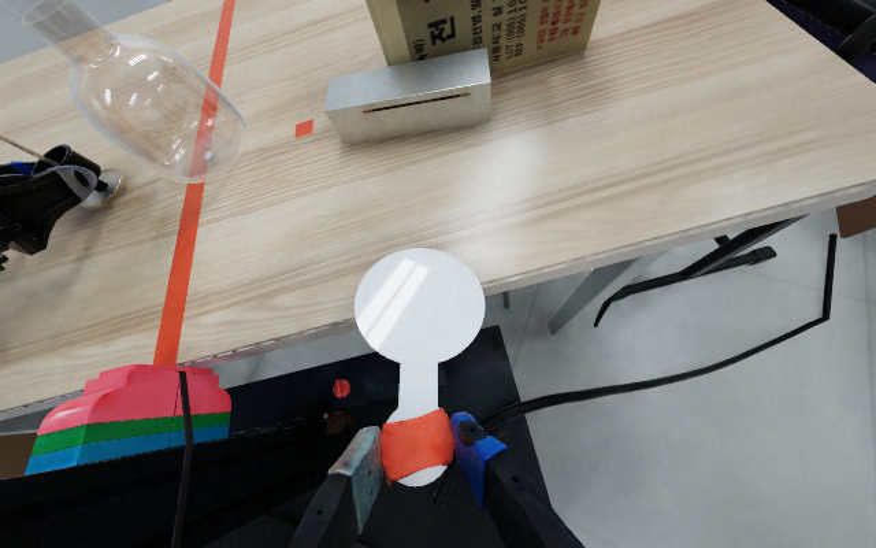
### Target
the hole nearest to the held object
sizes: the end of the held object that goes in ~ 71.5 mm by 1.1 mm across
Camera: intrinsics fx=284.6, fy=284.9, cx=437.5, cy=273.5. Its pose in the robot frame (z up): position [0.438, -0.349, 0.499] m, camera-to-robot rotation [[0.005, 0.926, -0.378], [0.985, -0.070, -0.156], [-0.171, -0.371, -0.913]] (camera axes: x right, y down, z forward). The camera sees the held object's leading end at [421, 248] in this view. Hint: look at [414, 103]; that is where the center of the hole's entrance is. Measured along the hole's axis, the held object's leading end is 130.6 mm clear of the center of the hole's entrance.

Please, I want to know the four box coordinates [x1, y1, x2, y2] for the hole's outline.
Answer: [372, 94, 459, 111]
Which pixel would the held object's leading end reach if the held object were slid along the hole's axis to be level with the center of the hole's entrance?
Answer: [424, 101]
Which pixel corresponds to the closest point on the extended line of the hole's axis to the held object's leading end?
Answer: [409, 249]
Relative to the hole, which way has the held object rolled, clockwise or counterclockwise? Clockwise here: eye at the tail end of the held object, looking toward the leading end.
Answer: Clockwise
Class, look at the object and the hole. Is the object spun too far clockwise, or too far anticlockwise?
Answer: clockwise
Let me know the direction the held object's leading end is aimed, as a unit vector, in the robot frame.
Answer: [-0.98, -0.04, -0.18]
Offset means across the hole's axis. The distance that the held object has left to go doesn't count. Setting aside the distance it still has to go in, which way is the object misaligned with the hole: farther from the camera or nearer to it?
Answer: Nearer
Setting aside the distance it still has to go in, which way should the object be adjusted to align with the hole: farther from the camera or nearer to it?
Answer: Farther
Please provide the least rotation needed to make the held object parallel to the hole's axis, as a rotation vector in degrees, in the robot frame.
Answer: [0, 10, -2]
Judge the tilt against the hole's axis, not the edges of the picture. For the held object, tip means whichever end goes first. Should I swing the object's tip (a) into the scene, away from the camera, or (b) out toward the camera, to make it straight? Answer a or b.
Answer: b
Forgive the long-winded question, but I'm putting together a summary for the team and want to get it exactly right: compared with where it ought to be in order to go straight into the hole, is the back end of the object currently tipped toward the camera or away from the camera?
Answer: Toward
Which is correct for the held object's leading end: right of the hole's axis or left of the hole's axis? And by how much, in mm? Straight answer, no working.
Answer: Right, 7.6 mm
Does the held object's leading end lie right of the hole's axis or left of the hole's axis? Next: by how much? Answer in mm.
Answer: Right, 7.6 mm
